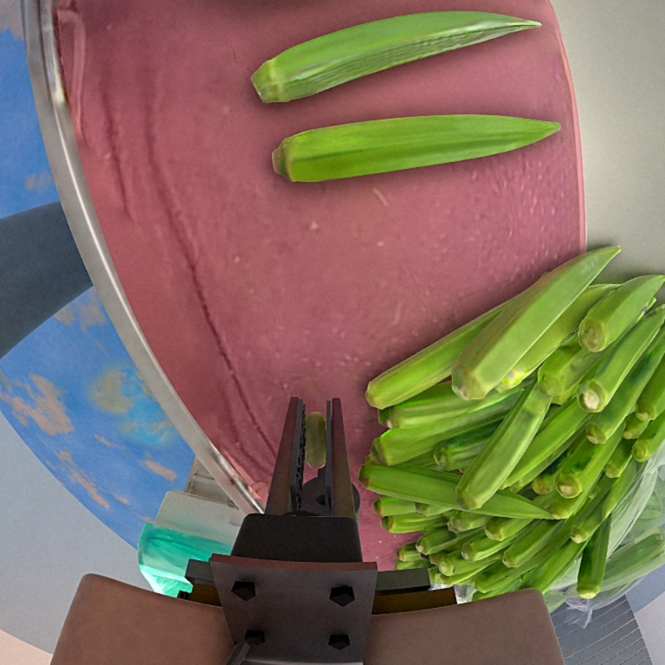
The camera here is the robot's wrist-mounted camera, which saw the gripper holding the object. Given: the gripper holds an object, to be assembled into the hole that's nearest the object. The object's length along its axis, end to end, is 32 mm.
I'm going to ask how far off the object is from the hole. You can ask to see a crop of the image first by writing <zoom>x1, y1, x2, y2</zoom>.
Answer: <zoom>270, 400, 400, 530</zoom>
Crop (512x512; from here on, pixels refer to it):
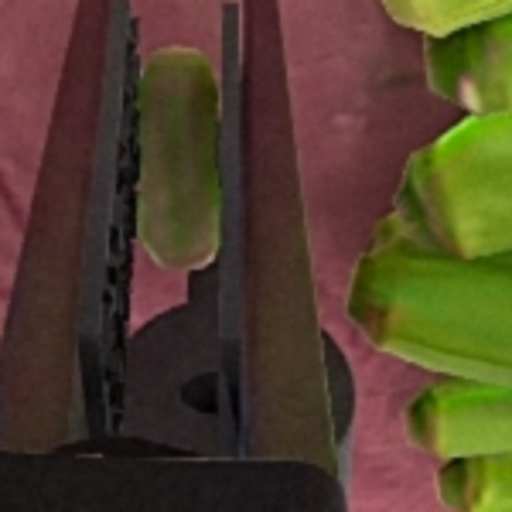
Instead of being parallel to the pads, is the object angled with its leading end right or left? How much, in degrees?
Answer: 4° right
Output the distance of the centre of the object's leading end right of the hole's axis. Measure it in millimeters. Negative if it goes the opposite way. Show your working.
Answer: Leading end at (184, 257), hole at (228, 392)
Gap along the axis ≈ 23.0 mm
Pushed straight in, it lands at (193, 351)
Its miss has a component of 31.3 px left
Scale that way ≈ 6.97 px/mm
Offset = 31.3 / 6.97 = 4.5 mm
=> -4.5
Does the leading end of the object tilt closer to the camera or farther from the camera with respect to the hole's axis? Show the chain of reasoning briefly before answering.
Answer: If it were straight, the object would be seen about 38° from end-on
It's seen about 51° from end-on
Its rear end leans 51 - 38 = 13° farther from the camera, so its leading end points closer to the camera
=> closer
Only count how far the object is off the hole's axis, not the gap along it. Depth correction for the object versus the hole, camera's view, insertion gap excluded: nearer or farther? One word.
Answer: nearer
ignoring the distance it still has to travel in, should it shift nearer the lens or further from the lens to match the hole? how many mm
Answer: nearer the lens, 7.7 mm
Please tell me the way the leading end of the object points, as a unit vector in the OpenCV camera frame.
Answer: [0.04, 0.96, 0.28]
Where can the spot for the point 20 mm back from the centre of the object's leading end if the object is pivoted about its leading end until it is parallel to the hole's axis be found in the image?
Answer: (174, 159)
